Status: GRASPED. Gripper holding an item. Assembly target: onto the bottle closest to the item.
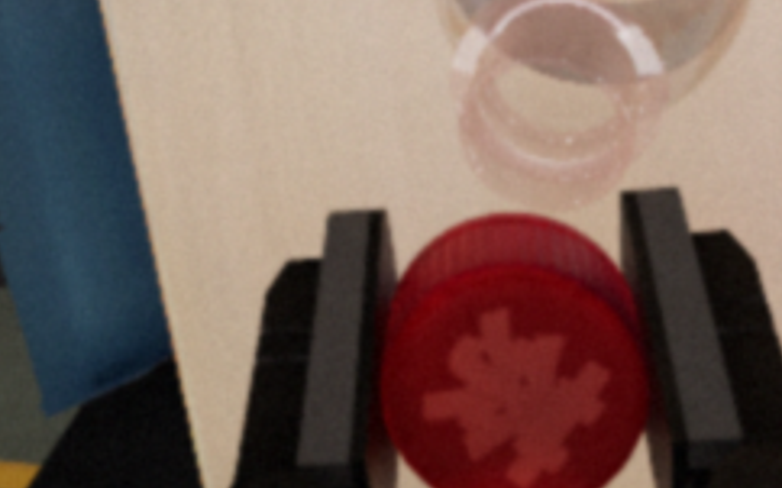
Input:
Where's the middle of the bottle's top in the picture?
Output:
(544, 135)
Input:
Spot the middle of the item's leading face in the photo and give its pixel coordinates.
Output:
(512, 331)
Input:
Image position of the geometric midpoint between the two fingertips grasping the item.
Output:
(510, 292)
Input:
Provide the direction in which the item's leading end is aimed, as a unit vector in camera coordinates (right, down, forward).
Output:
[0.05, -0.13, 0.99]
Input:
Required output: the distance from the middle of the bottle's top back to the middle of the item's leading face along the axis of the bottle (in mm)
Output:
35.0 mm
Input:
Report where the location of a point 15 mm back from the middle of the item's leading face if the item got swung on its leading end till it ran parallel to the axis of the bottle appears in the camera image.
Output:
(492, 418)
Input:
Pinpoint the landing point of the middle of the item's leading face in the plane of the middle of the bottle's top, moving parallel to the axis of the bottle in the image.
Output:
(547, 180)
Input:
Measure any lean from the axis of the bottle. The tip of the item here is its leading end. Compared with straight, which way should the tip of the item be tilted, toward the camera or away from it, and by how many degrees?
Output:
Toward the camera, 15.2°
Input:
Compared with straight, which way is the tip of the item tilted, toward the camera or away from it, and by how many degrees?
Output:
Away from the camera, 15.2°
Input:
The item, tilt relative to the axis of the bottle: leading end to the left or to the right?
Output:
Left
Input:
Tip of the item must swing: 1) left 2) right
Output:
2
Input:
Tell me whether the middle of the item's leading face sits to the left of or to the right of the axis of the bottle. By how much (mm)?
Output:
Right, 1.8 mm
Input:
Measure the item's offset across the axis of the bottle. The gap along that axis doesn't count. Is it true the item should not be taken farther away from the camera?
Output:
Yes
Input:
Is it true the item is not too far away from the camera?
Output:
No
